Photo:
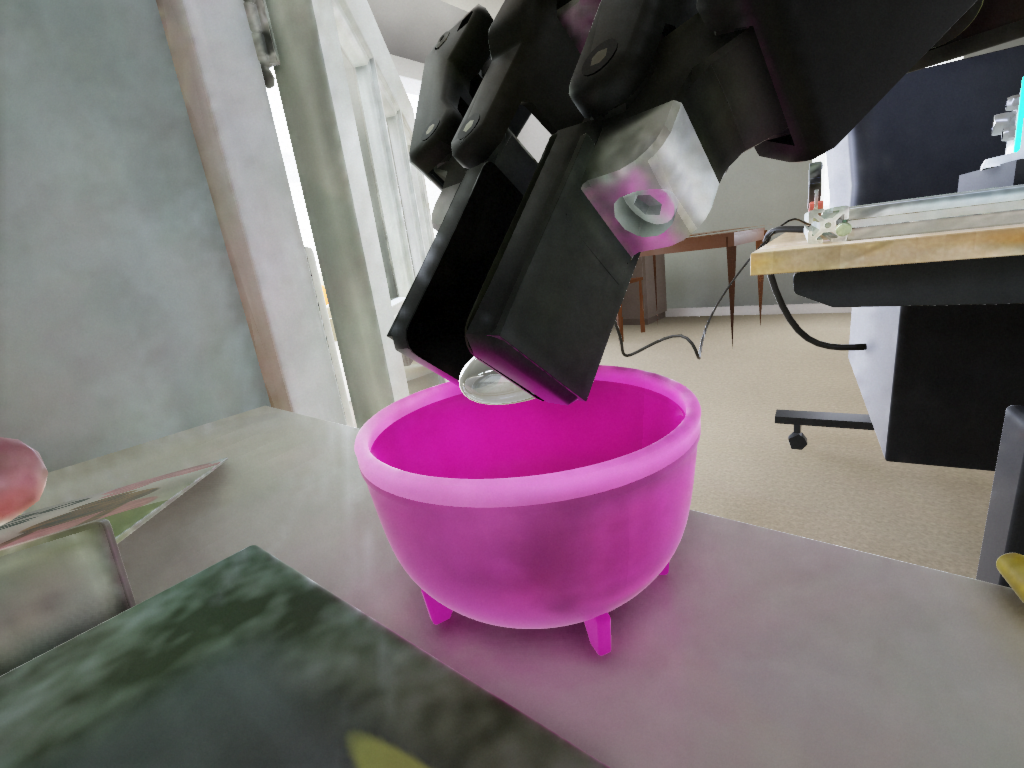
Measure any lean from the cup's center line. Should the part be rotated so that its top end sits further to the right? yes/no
yes
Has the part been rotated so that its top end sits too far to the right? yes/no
no
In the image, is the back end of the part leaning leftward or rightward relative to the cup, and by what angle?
Leftward, 3°
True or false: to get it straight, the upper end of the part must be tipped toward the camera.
False
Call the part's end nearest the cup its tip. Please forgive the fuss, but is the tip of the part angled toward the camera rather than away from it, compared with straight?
No
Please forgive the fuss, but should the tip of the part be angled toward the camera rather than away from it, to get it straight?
Yes
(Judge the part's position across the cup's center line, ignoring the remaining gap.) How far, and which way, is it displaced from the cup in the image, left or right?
0.7 mm left
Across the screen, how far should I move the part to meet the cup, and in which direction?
0.7 mm to the right
